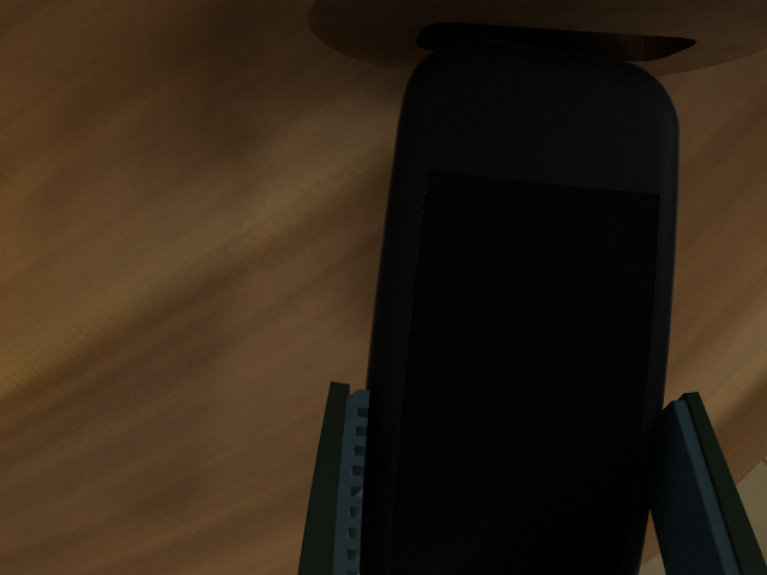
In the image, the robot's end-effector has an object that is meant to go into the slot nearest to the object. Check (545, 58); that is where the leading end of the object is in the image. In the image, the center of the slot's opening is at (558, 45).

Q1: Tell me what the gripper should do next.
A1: Tilt the object's rear end 5° to the right and 7° away from the viewer, pivoting on its leading end. Roll it 3° clockwise, as seen from its rear end. Shift the object 0.30 cm to the right. Then guide it straight in.

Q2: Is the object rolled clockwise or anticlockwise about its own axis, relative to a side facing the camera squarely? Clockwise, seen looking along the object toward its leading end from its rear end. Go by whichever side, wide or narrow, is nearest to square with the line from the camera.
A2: Clockwise
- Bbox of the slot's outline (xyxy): [412, 20, 708, 62]
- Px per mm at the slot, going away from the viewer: 1.0
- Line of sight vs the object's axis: 71°
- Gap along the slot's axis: 0.33 cm
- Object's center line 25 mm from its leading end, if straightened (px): (547, 167)
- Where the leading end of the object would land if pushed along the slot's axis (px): (545, 45)
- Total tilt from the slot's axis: 9°
